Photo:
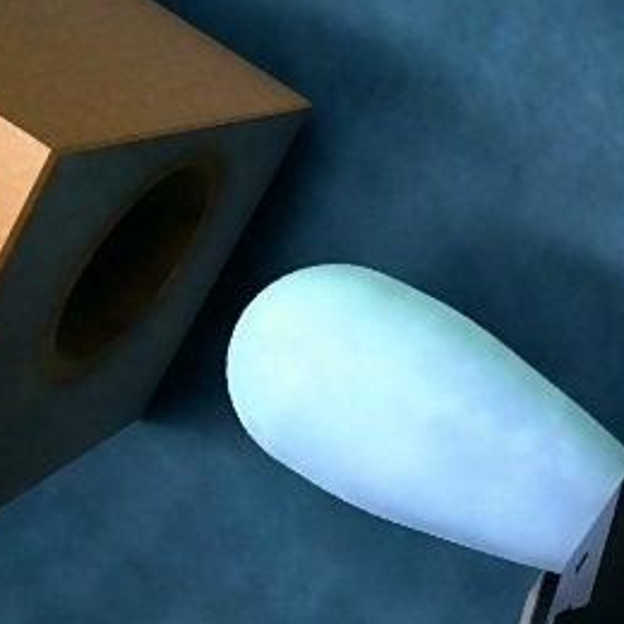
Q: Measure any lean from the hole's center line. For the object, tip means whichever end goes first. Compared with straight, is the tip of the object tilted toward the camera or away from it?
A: The tip is tilted 6° toward the camera.
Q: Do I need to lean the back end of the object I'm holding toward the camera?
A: Yes.
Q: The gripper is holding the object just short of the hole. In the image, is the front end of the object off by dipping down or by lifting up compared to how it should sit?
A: down
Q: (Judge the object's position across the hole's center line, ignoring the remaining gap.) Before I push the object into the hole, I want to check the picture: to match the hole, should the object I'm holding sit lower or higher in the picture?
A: lower
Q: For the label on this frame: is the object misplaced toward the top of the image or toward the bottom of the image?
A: Top
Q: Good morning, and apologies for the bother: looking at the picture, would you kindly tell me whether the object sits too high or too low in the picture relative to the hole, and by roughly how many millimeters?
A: Too high, by 2 mm
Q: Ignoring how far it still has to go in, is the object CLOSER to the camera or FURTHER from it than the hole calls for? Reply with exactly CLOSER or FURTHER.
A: CLOSER
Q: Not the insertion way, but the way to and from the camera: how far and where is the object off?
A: 4 mm too close to the camera
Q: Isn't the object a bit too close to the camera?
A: Yes
